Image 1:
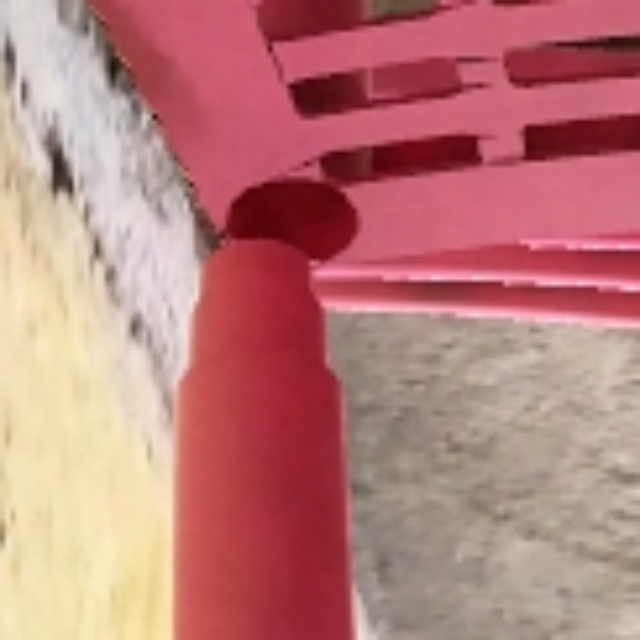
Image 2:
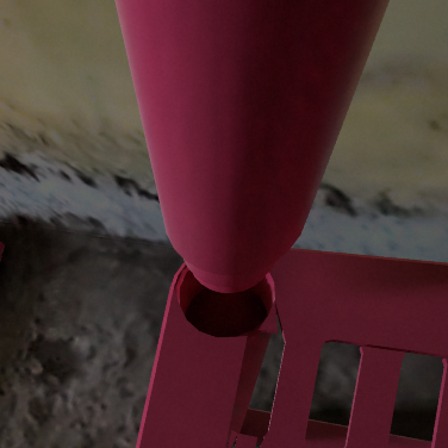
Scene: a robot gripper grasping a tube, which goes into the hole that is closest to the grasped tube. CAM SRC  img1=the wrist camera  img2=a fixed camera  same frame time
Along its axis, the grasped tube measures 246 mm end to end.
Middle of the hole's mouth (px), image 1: x=293, y=221
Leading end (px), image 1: x=256, y=276
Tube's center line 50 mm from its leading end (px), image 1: x=262, y=541
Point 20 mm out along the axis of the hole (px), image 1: x=289, y=314
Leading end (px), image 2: x=230, y=253
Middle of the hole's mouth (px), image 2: x=226, y=293
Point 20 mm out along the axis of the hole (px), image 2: x=227, y=261
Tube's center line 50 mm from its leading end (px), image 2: x=238, y=136
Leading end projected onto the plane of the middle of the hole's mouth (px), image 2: x=229, y=271
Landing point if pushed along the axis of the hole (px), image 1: x=259, y=228
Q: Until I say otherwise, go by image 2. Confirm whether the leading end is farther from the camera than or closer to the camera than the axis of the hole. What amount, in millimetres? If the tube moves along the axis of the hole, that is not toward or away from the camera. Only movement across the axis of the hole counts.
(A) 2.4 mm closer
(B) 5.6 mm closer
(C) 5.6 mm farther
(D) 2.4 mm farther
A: C
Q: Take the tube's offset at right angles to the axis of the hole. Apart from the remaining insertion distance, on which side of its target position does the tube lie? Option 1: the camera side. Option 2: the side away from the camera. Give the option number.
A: 2
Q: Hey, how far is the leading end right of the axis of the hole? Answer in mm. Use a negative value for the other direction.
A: 0.6
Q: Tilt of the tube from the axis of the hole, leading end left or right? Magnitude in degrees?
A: 0 degrees
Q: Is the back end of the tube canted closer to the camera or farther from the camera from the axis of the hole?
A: Closer
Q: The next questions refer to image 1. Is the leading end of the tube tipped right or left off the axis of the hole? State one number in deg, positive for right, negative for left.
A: -3
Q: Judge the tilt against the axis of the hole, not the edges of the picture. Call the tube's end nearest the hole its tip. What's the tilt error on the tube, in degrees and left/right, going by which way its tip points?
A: 3° left
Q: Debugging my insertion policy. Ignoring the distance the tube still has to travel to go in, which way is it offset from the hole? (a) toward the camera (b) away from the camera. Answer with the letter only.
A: b
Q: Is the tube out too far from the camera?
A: Yes
